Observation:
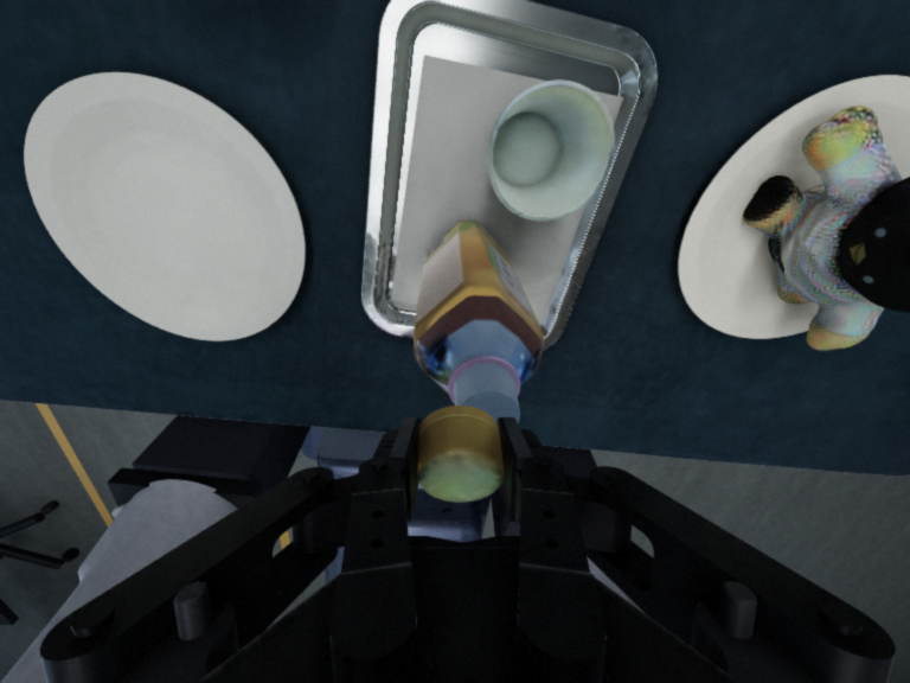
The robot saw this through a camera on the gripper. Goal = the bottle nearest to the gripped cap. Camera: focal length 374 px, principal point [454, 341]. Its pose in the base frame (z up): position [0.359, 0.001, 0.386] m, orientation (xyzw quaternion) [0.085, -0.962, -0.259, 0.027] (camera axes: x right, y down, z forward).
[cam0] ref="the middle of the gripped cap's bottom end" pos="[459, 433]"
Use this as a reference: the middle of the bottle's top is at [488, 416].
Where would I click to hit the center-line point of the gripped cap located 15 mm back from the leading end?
[459, 464]
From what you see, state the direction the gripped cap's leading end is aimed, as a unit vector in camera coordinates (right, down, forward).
[-0.01, -0.58, 0.82]
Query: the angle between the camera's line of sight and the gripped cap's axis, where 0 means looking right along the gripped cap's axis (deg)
49
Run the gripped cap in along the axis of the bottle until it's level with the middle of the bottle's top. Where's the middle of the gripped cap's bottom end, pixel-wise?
[458, 418]
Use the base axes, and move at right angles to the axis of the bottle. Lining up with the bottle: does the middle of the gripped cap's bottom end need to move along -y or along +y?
-y
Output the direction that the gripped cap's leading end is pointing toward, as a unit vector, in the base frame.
[0.02, -0.09, -1.00]
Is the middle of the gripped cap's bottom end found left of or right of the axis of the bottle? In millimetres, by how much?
13 mm left
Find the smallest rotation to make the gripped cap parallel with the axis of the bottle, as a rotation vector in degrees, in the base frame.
[5, 1, 0]
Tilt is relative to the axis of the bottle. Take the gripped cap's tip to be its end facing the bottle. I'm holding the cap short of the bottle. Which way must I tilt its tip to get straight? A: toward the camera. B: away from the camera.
B
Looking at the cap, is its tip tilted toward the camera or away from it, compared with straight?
toward
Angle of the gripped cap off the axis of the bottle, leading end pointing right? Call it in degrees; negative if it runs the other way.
0
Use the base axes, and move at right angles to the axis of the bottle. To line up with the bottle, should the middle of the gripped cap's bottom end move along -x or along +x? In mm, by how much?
12 mm -x
